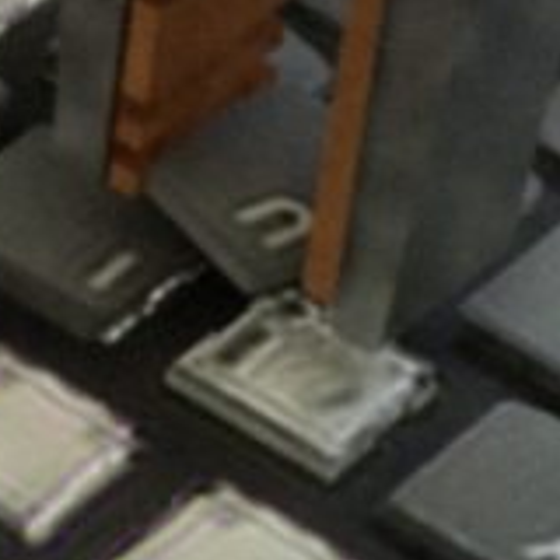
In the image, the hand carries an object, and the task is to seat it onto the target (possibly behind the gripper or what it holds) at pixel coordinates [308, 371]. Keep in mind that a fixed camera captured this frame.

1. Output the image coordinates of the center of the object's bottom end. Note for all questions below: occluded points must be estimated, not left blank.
(275, 194)
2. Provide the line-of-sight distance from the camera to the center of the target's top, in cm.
47.4 cm
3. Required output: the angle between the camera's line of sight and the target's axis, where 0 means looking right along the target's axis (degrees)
49°
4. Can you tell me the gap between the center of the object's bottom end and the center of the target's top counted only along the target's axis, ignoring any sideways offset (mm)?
7.8 mm
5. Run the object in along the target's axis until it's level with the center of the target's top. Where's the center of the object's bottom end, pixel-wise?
(260, 281)
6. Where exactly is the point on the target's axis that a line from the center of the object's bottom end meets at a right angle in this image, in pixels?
(323, 284)
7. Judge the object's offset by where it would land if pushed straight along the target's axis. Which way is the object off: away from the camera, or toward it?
away
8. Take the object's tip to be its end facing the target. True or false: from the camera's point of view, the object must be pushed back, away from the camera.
False
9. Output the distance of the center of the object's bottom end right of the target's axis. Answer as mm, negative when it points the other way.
-4.2
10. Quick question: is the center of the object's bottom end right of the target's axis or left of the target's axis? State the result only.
Left
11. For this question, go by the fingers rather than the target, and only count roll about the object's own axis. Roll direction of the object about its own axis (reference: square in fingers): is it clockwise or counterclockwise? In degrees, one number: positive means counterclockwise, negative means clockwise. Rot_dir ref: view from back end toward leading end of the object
-18
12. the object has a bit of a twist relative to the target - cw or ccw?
cw
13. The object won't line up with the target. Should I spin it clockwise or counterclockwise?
Spin it 18° counterclockwise.
